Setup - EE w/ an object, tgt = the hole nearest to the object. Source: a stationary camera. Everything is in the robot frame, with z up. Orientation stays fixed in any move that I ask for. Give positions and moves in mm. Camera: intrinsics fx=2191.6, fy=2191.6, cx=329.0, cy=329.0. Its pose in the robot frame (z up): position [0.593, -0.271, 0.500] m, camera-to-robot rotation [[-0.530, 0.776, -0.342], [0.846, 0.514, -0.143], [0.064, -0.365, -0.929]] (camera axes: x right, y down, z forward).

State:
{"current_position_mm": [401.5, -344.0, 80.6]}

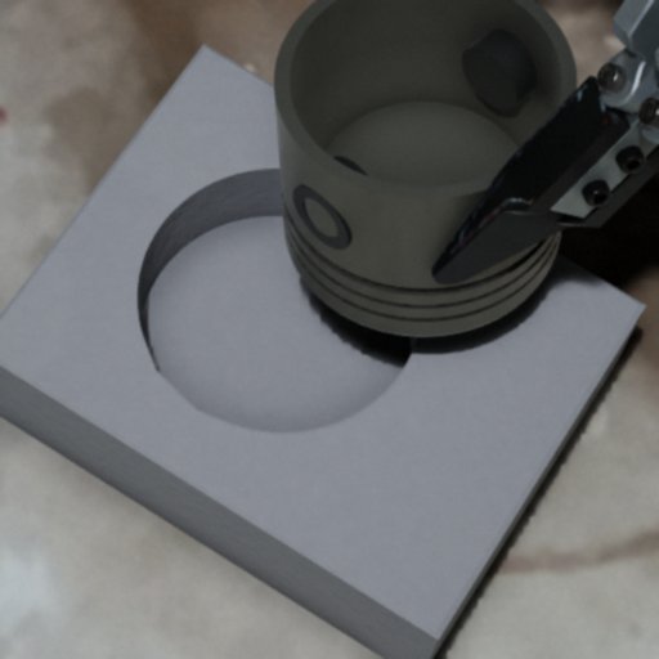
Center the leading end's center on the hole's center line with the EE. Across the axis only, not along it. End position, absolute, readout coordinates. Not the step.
[427.2, -364.0, 80.6]

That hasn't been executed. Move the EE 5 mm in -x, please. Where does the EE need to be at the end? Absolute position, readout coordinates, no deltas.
[396.5, -344.0, 80.6]
